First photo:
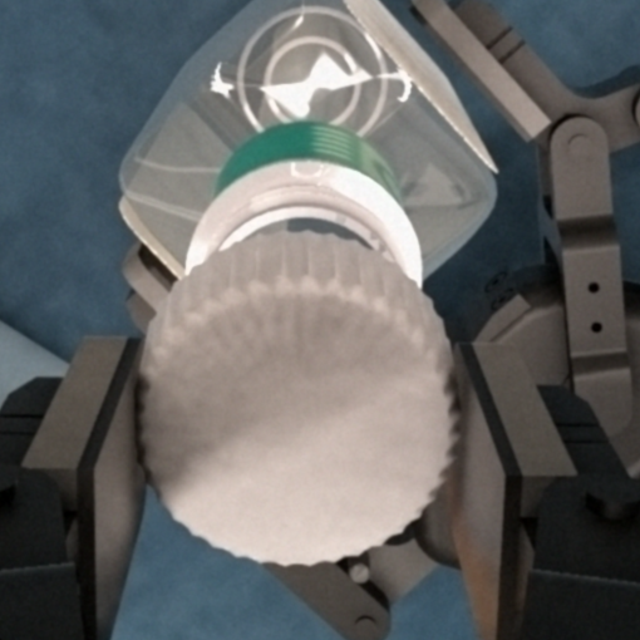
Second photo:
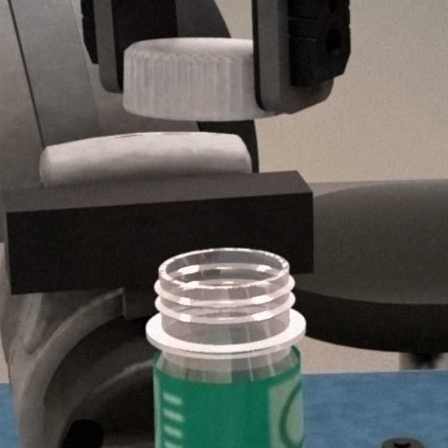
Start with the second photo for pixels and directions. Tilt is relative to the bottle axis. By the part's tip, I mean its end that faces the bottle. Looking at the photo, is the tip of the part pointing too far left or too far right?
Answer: It's pointing too far left.
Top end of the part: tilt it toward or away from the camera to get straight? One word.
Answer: toward
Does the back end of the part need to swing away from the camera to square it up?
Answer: No
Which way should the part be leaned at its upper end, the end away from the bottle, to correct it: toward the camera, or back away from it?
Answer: Toward the camera
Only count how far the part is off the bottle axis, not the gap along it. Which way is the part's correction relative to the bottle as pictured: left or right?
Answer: Right
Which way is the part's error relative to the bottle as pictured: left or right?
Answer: Left
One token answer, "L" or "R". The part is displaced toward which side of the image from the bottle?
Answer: L
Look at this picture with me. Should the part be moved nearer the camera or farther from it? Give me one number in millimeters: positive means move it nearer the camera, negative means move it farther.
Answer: -4.5 mm
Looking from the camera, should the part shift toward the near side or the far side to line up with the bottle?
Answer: Far side
